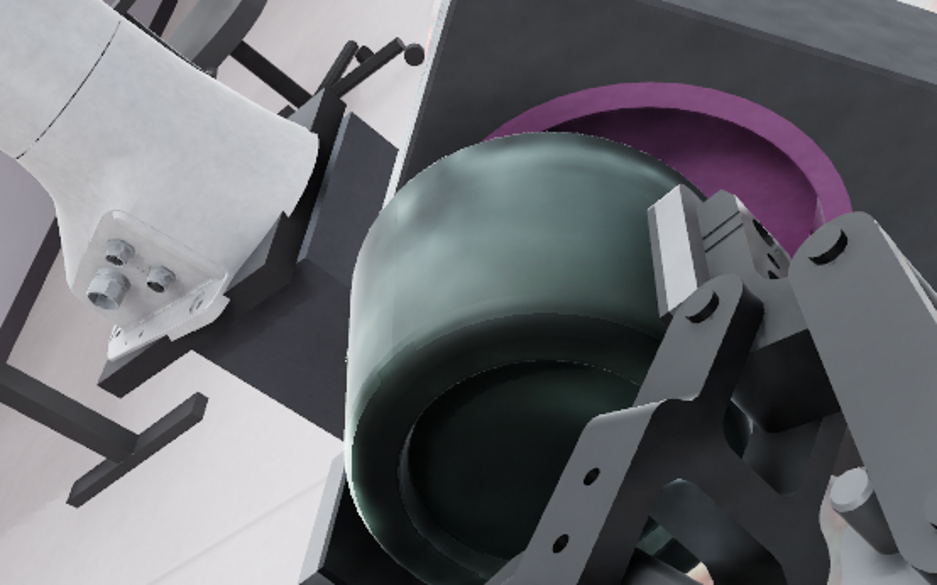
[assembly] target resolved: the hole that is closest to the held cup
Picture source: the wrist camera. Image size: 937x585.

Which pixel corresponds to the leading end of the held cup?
(549, 316)

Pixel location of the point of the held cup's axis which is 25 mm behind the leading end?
(548, 391)

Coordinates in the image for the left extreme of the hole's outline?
(457, 260)

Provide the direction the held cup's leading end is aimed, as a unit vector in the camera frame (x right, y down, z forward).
[0.02, -0.55, 0.84]

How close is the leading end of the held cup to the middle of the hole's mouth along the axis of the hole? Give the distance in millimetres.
26.5 mm

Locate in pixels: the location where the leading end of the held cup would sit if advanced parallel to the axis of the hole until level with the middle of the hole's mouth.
(552, 226)

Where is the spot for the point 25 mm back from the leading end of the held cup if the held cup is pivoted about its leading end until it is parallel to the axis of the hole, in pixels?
(545, 415)

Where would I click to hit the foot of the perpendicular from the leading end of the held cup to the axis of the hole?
(643, 349)

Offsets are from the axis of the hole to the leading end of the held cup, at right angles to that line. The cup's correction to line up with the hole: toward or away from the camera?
Away

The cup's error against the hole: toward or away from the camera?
Toward

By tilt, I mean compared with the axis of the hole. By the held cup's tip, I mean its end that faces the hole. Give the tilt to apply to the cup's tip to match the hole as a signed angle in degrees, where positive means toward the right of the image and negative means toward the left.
+2°

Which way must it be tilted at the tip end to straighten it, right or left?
right

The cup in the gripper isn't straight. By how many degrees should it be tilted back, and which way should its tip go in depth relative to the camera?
14°, tip toward the camera

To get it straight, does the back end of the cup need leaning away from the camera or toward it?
Away from the camera
